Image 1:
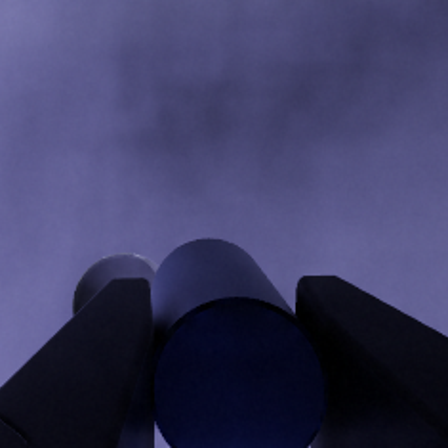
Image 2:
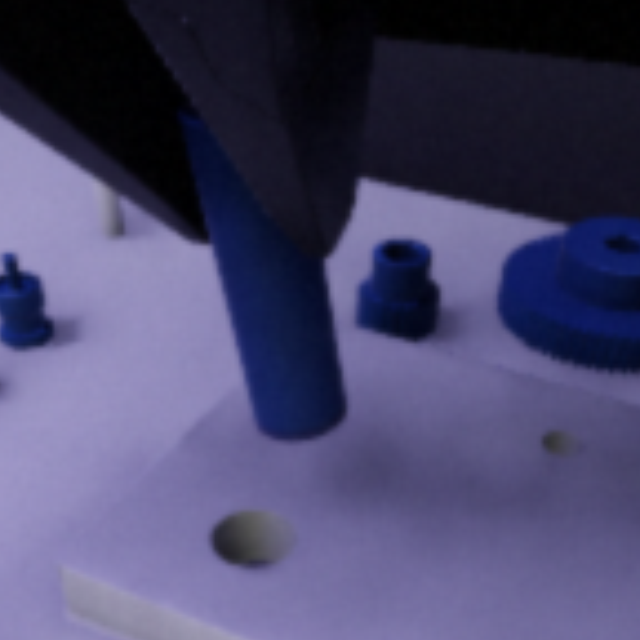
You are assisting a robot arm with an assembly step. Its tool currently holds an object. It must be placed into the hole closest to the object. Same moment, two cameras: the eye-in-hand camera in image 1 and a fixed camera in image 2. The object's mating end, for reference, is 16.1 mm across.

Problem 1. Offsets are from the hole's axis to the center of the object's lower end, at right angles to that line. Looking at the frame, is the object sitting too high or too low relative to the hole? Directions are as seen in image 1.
Too high
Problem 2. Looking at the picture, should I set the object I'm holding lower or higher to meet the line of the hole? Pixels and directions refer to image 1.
lower
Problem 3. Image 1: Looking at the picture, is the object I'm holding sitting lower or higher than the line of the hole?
higher
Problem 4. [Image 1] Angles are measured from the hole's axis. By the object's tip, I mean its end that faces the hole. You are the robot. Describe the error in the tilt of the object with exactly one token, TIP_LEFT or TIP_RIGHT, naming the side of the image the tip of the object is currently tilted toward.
TIP_RIGHT
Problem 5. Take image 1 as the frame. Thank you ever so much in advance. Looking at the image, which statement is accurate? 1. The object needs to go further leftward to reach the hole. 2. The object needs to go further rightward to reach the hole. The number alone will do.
1
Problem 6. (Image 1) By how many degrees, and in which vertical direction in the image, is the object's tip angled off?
5° up
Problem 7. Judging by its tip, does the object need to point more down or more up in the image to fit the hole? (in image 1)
down
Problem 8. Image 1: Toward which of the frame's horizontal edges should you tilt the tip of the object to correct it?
Toward the bottom edge
